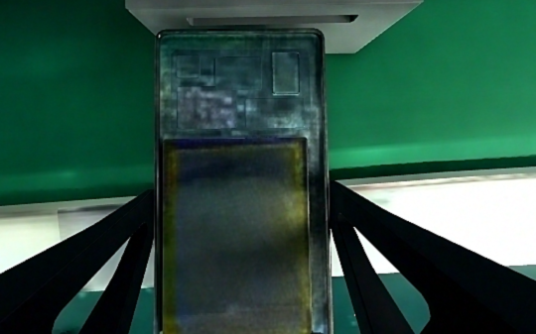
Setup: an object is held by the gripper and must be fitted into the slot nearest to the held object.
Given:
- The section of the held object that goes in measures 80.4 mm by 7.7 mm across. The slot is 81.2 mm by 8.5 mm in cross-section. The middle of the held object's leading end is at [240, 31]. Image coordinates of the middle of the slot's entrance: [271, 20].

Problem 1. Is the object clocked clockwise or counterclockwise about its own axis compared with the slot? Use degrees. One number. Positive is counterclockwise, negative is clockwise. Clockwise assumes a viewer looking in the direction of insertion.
-3
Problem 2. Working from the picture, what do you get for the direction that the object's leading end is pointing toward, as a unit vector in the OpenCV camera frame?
[-0.01, -1.00, 0.05]
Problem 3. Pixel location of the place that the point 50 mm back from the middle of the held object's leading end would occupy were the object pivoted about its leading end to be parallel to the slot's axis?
[240, 134]
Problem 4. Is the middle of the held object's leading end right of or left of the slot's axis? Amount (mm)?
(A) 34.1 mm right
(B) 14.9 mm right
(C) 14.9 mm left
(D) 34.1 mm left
C
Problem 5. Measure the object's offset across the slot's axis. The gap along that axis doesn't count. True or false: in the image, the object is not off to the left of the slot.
False
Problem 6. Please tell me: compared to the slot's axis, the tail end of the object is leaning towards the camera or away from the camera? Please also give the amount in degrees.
Towards, 5°
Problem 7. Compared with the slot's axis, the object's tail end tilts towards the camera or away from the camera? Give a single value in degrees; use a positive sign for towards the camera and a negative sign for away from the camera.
+5
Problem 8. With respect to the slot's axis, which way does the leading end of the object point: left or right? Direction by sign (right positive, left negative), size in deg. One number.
-1
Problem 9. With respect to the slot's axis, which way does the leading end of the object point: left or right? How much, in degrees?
Left, 1°
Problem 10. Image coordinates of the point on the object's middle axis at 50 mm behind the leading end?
[241, 134]
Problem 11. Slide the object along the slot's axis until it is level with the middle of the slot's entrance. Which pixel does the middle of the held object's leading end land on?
[240, 20]
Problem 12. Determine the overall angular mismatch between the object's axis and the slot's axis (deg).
5°
